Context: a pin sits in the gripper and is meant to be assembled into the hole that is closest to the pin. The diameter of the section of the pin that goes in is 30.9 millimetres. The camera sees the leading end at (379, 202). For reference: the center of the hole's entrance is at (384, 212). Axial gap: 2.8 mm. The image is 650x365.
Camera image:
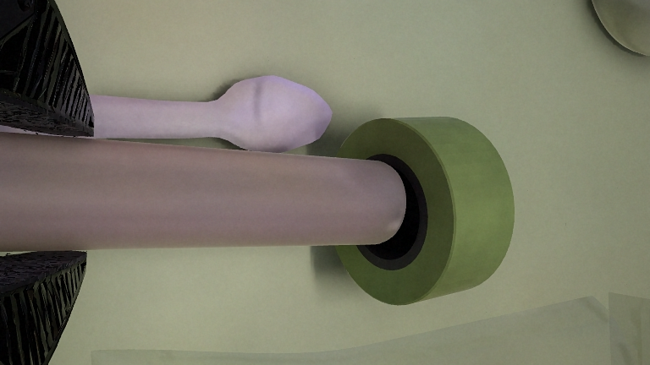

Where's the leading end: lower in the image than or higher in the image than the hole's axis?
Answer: higher
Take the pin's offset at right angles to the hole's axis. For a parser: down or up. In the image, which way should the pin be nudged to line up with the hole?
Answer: down
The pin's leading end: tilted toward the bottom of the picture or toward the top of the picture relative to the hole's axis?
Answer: down
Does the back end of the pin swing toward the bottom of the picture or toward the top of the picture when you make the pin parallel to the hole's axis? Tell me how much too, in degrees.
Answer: 6.5° down
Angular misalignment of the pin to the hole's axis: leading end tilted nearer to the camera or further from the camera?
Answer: further
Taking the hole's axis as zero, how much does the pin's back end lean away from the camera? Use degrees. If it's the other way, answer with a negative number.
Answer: -1.6
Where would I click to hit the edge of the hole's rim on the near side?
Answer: (419, 207)
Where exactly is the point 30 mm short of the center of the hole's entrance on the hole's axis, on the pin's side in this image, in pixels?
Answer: (319, 221)
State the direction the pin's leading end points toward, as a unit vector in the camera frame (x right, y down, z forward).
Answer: [0.78, 0.04, 0.63]
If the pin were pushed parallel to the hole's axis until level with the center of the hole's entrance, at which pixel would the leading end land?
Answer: (384, 201)
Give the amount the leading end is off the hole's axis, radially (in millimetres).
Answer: 3.9
